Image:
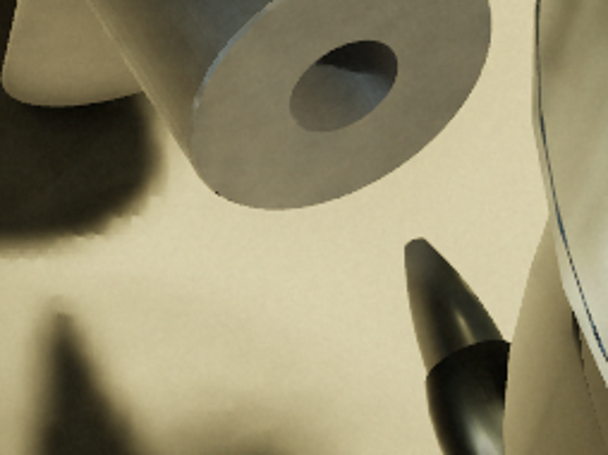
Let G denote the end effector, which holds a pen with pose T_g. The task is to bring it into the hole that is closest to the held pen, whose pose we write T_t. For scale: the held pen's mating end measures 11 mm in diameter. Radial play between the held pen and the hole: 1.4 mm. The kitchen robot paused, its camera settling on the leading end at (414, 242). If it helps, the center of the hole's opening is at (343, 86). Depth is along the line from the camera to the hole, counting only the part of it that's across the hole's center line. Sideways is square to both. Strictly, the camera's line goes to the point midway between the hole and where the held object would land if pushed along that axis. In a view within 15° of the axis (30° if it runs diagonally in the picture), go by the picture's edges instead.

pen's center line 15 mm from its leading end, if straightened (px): (480, 338)
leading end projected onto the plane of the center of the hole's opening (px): (334, 126)
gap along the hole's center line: 19 mm
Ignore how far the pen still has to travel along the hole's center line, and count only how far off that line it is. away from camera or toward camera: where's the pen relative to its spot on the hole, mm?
away from camera, 5 mm
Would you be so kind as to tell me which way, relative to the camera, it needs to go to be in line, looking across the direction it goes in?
Toward the camera
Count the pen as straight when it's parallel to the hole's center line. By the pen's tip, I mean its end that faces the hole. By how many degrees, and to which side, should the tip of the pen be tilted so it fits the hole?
9° to the left
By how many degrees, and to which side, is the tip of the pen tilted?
9° to the right
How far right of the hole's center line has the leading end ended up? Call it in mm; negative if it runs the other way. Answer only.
-3
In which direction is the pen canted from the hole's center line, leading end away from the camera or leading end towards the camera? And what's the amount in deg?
6° towards
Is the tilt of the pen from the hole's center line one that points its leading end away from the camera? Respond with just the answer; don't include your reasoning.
no
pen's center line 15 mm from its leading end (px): (464, 355)
